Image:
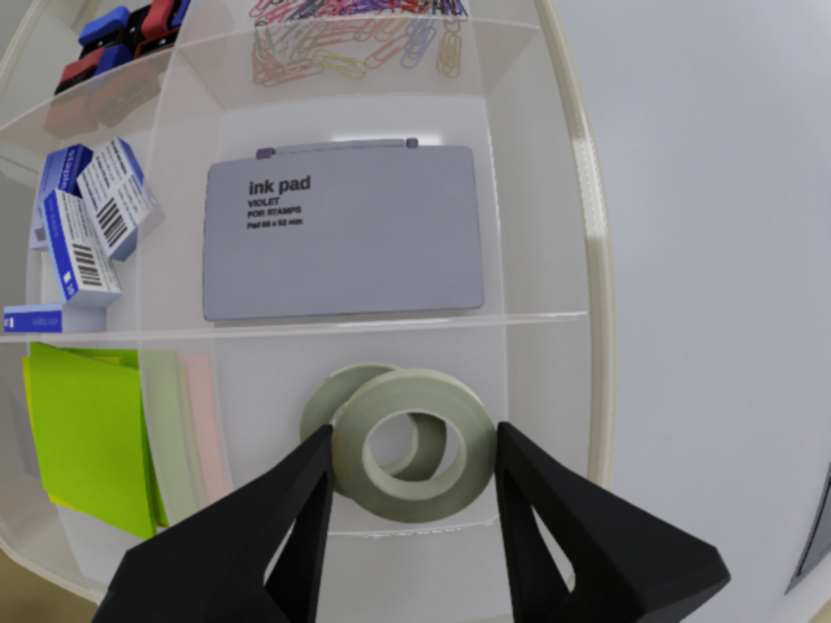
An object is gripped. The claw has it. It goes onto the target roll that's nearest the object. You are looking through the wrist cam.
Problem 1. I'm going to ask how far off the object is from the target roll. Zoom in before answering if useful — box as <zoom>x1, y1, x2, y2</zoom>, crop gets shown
<zoom>210, 193, 640, 623</zoom>
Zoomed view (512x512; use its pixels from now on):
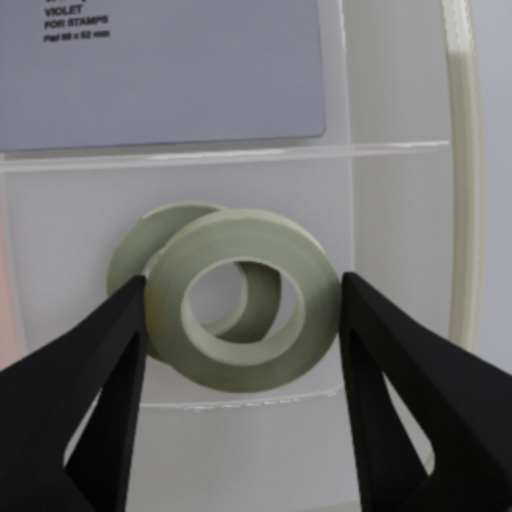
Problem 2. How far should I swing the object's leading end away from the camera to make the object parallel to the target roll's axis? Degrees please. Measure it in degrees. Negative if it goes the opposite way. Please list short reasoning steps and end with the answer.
If it were straight, the object would be seen about 20° from end-on
It's seen about 24° from end-on
Its back end leans 24 - 20 = 4° further from the camera, so its leading end points nearer to the camera
Answer: 4
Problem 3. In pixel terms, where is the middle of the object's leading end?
(242, 298)
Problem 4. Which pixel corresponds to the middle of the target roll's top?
(193, 292)
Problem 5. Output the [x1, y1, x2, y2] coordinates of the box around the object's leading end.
[149, 208, 334, 374]
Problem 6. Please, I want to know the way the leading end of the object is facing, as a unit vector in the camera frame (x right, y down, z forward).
[-0.01, -0.07, 1.00]
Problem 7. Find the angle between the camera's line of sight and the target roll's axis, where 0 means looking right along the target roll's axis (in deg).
19°
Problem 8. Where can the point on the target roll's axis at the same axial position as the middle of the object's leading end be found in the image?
(192, 299)
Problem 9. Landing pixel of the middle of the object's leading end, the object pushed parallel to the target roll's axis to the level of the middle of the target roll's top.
(241, 290)
